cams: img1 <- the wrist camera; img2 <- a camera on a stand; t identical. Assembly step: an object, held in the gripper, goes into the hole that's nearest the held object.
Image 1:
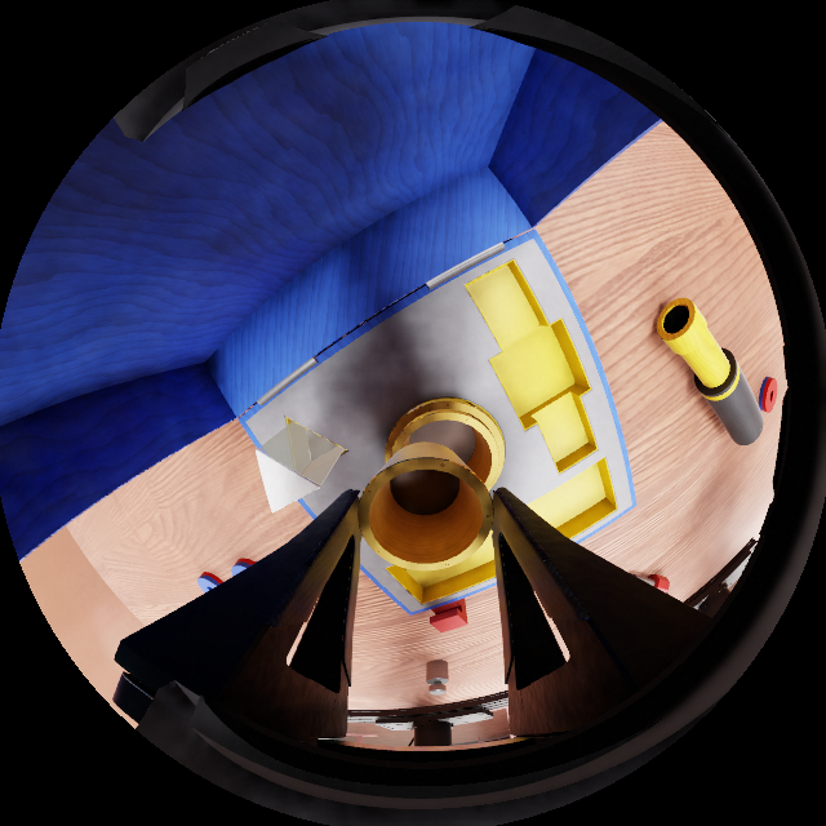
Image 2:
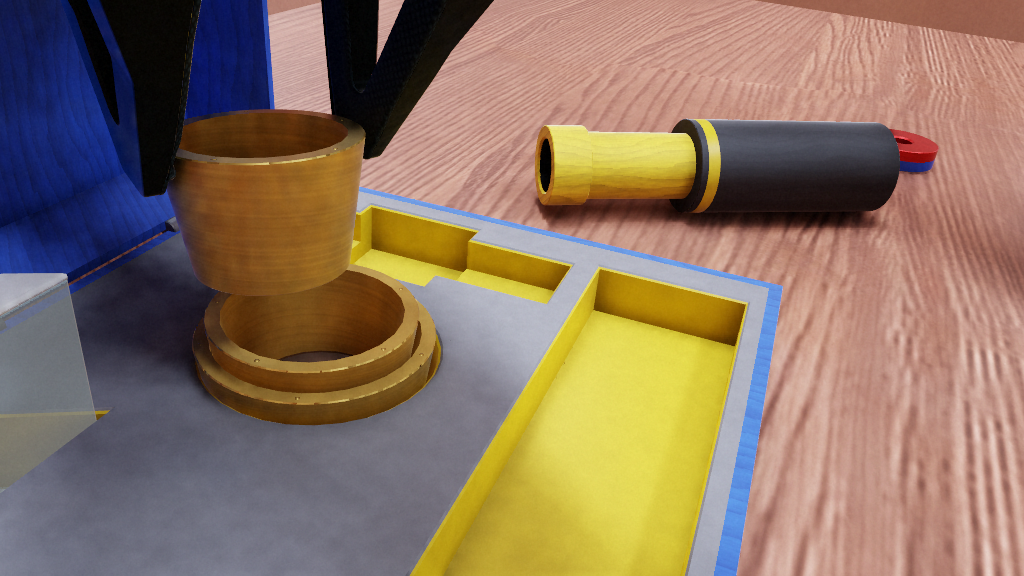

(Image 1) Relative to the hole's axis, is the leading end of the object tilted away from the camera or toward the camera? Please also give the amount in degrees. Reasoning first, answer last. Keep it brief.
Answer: If it were straight, the object would be seen about 30° from end-on
It's seen about 25° from end-on
Its rear end leans 30 - 25 = 5° toward the camera, so its leading end points away from the camera
=> 5° away
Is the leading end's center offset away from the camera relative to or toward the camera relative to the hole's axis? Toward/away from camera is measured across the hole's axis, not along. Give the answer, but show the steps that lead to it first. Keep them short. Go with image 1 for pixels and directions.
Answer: Image 1: leading end at x=424, y=481, hole at x=445, y=465
Image 2: leading end at x=274, y=264, hole at x=314, y=310
Let g be the gap along the axis, d the offset away from image 1's camera, and s the offset to the right in image 1
s ≈ -9.2 mm
In image 1 it looks 5.4 mm out along the axis: 0.46 g + 0.89 d + 0.07 s = 5.4
In image 2 it looks 10.9 mm out along the axis: 0.85 g - 0.45 d + 0.27 s = 10.9
Solving: g = 15.2 mm, d = -1.1 mm
=> toward
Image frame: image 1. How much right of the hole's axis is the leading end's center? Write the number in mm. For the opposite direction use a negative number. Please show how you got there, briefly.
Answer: Leading end at x=424, y=481, hole at x=445, y=465
Gap along the axis ≈ 15.1 mm
Pushed straight in, it lands at x=424, y=464
Its miss has a component of 20.3 px left
Scale that way ≈ 2.2 px/mm
Offset = 20.3 / 2.2 = 9.2 mm
=> -9.2
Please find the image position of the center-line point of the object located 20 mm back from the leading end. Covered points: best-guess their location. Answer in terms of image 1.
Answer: x=425, y=505
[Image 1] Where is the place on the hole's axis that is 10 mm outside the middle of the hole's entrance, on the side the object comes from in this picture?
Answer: x=446, y=475
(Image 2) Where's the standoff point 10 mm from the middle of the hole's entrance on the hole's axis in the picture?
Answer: x=312, y=274
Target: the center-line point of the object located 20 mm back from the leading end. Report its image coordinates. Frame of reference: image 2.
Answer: x=265, y=179
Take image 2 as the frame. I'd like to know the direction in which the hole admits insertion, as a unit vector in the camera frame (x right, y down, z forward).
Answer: [-0.08, 0.87, 0.49]
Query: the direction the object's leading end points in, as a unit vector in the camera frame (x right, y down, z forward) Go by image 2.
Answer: [-0.04, 0.90, 0.43]
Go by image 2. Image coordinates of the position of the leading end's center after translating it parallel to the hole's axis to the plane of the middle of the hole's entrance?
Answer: x=277, y=320
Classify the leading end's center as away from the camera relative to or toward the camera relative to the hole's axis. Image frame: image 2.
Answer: toward
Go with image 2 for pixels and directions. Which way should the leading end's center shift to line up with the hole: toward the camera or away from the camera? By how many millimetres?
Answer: 3.7 mm away
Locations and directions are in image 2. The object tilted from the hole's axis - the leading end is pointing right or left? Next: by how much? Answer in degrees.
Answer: 2° right
